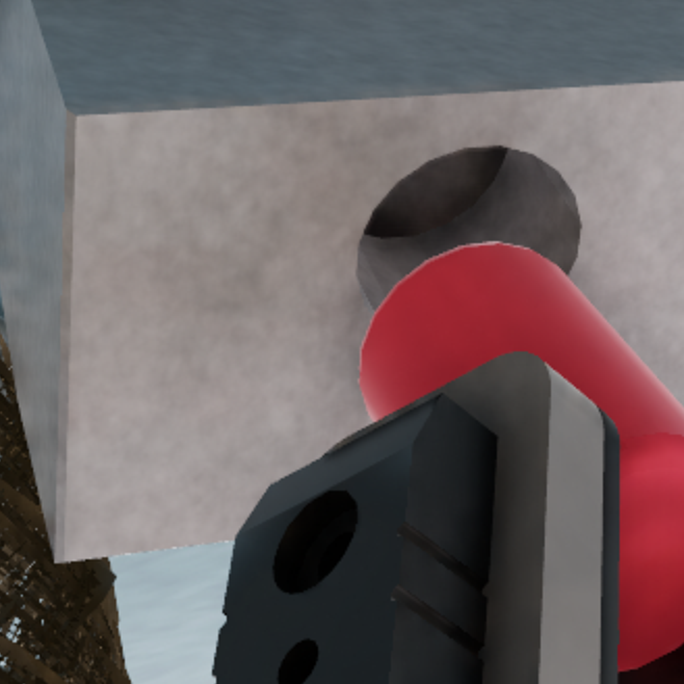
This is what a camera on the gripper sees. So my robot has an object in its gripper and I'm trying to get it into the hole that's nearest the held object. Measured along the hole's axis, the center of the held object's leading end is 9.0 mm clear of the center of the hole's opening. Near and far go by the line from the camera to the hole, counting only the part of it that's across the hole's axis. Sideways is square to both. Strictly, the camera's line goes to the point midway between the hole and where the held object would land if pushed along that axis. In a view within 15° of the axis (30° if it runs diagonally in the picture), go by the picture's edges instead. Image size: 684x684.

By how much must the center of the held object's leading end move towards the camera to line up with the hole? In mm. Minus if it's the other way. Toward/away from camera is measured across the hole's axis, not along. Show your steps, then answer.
Leading end at (465, 341), hole at (470, 250)
Gap along the axis ≈ 9.0 mm
Pushed straight in, it lands at (430, 278)
Its miss has a component of 4.6 px away from the camera
Scale that way ≈ 10.4 px/mm
Offset = 4.6 / 10.4 = 0.4 mm
=> 0.4

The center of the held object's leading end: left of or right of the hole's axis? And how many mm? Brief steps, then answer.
Leading end at (465, 341), hole at (470, 250)
Gap along the axis ≈ 9.0 mm
Pushed straight in, it lands at (430, 278)
Its miss has a component of 48.7 px left
Scale that way ≈ 12.97 px/mm
Offset = 48.7 / 12.97 = 3.8 mm
=> 3.8 mm left

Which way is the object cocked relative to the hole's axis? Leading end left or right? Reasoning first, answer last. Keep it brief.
Leading end at (465, 341)
20 mm back along its center line: (578, 489)
If it were straight, that would be at (556, 506)
The difference has a component of 27.4 px right
At about 15.16 px/mm, that's 27.4 / 15.16 = 1.8 mm
Its tail end leans asin(1.8 / 20) = 5° that way, so its leading end points left
=> Left
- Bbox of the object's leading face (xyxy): [353, 235, 572, 445]
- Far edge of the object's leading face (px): (512, 421)
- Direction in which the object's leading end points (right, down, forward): [-0.41, -0.36, 0.84]
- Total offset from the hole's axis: 3.8 mm
